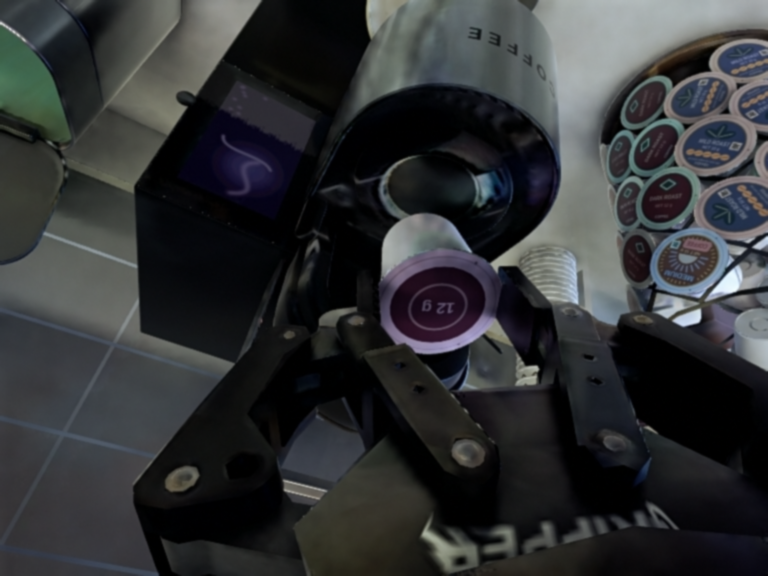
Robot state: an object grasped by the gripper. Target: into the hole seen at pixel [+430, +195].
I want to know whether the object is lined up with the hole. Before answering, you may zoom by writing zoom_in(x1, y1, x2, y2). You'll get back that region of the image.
zoom_in(220, 0, 620, 400)
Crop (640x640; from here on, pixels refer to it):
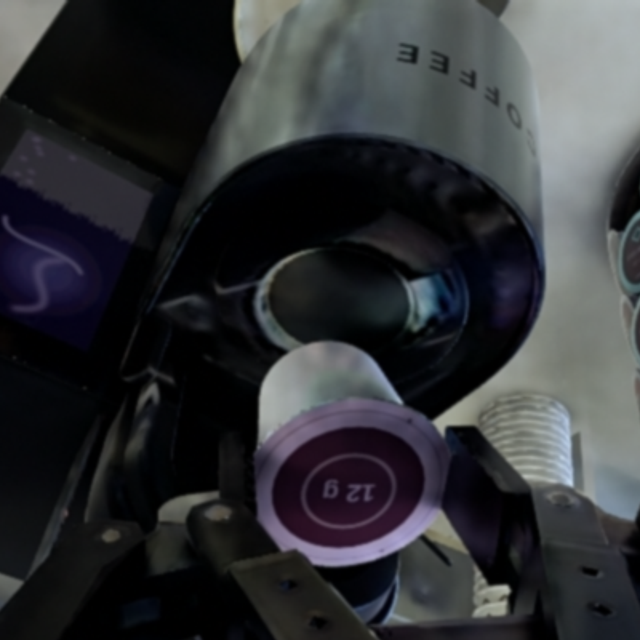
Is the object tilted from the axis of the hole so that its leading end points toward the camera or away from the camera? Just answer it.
away
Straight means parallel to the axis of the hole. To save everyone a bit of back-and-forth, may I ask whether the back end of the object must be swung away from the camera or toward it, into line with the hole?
Away
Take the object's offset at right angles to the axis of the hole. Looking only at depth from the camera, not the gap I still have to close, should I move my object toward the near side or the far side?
Toward the far side.
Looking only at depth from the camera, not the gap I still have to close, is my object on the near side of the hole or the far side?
It's on the near side.
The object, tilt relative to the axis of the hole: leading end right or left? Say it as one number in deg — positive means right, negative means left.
-13.3
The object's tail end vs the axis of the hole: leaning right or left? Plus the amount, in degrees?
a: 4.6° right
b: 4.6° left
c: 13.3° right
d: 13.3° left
c
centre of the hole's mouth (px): (336, 312)
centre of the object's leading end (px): (322, 397)
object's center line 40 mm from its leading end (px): (345, 480)
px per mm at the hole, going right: 3.0
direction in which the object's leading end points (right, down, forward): [-0.08, -0.58, 0.81]
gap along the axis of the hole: 4.41 cm
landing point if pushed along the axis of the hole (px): (340, 291)
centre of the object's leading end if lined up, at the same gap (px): (318, 417)
